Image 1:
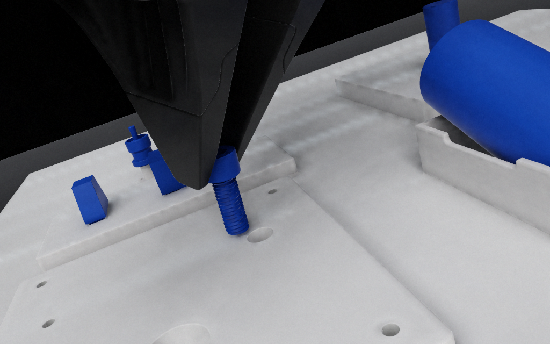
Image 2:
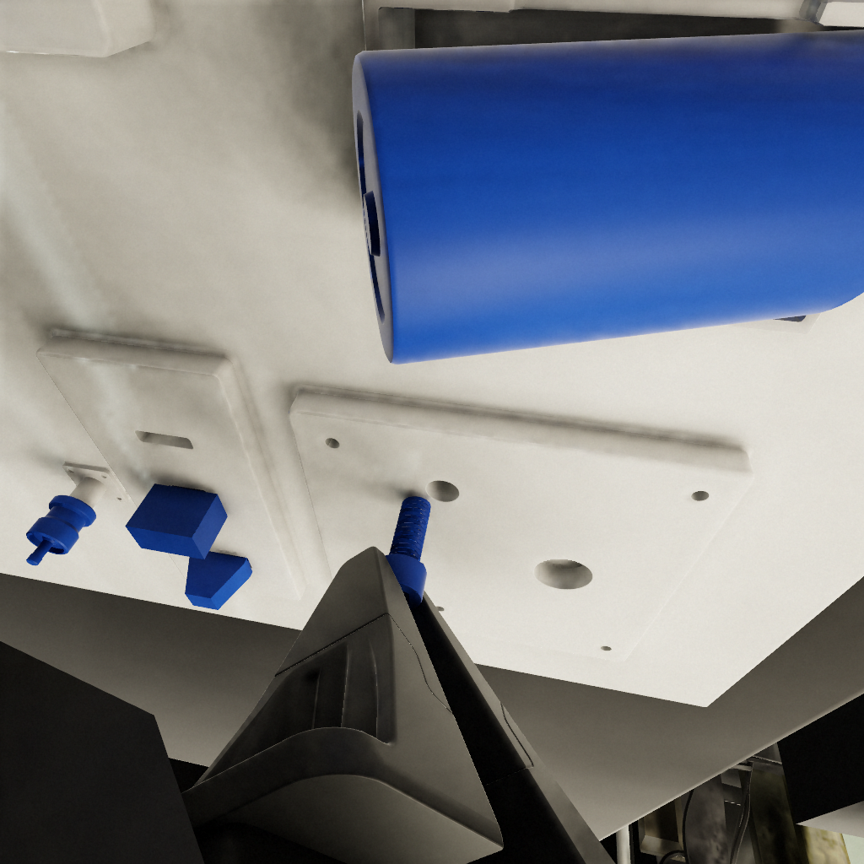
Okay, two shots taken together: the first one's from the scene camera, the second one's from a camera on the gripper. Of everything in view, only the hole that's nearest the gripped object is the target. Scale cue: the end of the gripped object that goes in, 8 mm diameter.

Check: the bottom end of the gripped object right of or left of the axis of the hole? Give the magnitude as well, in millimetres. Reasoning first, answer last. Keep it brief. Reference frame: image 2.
Leading end at [416, 505], hole at [442, 491]
Gap along the axis ≈ 1.6 mm
Pushed straight in, it lands at [417, 500]
Its miss has a component of 21.7 px left
Scale that way ≈ 3.66 px/mm
Offset = 21.7 / 3.66 = 5.9 mm
Answer: left, 5.9 mm
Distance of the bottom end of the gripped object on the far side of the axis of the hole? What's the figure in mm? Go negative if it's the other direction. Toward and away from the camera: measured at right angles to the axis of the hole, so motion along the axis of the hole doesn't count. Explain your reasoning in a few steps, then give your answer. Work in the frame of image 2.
Image 2: leading end at [416, 505], hole at [442, 491]
Image 1: leading end at [237, 228], hole at [259, 234]
Let g be the gap along the axis, d the offset away from image 2's camera, and s the offset to the right in image 2
s ≈ -5.9 mm
In image 2 it looks 5.2 mm out along the axis: 0.8 g + 0.6 d + 0.02 s = 5.2
In image 1 it looks -6.4 mm across the axis (right is positive): -1.0 d - 0.04 s = -6.4
Solving: g = 1.7 mm, d = 6.6 mm
Answer: 6.6
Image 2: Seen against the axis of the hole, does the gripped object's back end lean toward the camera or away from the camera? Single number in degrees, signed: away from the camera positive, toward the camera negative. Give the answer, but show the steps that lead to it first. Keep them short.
If it were straight, the gripped object would be seen about 55° from end-on
It's seen about 51° from end-on
Its back end leans 55 - 51 = 4° toward the camera, so its leading end points away from the camera
Answer: -4
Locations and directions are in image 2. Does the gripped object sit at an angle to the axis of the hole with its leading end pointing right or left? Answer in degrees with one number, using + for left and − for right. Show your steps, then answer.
Leading end at [416, 505]
20 mm back along its center line: [402, 567]
If it were straight, that would be at [400, 569]
The difference has a component of 1.3 px right
At about 4.01 px/mm, that's 1.3 / 4.01 = 0.3 mm
Its back end leans asin(0.3 / 20) = 1° that way, so its leading end points left
Answer: 1
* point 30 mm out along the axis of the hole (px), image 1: [230, 151]
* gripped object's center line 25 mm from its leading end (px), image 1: [218, 161]
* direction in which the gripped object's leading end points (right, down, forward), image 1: [0.22, 0.90, 0.37]
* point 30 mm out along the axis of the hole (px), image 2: [420, 594]
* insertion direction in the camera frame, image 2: [0.18, -0.71, 0.68]
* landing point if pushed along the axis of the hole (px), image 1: [239, 232]
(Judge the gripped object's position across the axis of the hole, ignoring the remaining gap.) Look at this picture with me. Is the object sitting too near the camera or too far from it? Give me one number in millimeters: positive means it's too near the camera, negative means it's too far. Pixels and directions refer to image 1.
-6.3 mm
